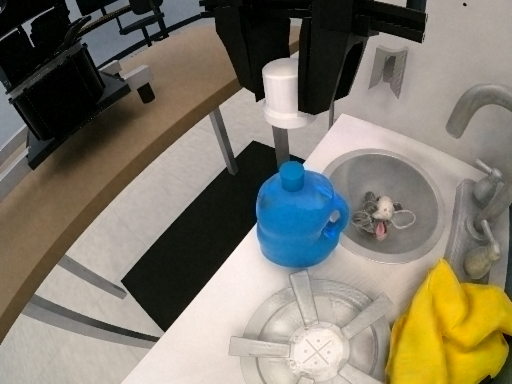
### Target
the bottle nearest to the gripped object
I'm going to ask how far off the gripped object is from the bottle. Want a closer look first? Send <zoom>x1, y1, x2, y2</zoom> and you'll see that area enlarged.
<zoom>140, 0, 370, 230</zoom>
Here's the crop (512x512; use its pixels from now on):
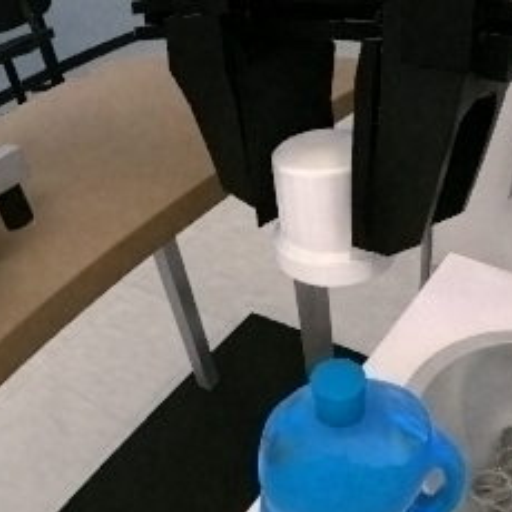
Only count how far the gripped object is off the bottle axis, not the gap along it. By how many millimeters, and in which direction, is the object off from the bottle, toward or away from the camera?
5.4 mm toward the camera
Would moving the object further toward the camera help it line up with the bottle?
No
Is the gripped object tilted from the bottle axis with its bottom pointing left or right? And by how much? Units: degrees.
right, 1°
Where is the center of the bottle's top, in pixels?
(338, 377)
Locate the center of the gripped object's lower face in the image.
(337, 249)
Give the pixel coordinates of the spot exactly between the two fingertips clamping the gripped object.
(340, 225)
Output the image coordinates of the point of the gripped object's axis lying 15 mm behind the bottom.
(330, 187)
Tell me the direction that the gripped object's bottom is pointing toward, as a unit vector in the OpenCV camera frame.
[0.18, 0.58, 0.79]
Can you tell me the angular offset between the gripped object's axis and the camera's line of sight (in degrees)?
55°
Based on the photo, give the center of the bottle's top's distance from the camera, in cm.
14.8 cm
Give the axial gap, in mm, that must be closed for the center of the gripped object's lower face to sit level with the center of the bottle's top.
45.0 mm
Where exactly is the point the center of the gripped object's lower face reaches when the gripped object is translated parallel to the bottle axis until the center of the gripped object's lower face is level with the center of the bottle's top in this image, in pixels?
(346, 392)
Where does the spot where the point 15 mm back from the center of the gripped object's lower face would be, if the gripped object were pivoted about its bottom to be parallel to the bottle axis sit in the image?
(332, 185)
